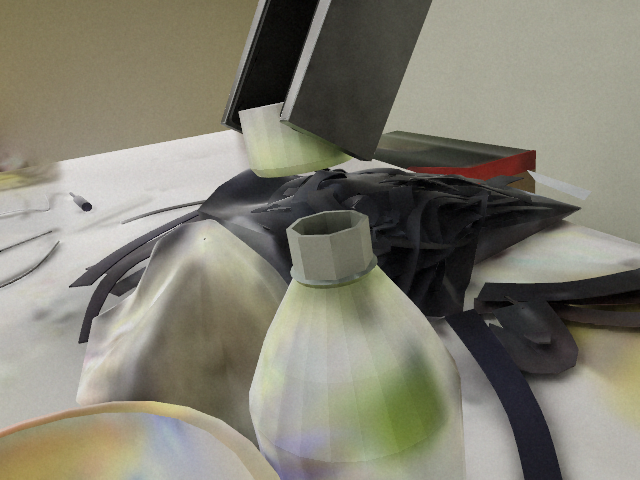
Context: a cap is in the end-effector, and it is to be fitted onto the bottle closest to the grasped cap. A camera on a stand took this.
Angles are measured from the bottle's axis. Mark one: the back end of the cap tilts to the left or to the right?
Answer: left

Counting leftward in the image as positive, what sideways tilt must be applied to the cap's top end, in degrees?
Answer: -1.8°

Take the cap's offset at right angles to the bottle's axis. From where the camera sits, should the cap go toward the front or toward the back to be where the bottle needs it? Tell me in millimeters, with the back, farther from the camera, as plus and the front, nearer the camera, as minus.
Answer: +3.0 mm

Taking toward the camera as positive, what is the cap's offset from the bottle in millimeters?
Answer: 3.0 mm

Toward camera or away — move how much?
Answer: 3.0 mm away from the camera.

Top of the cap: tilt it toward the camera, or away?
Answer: Toward

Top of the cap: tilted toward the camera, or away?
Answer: Away

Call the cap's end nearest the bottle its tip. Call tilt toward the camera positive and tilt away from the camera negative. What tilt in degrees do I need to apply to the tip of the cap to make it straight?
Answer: -1.8°

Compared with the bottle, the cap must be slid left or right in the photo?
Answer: Right
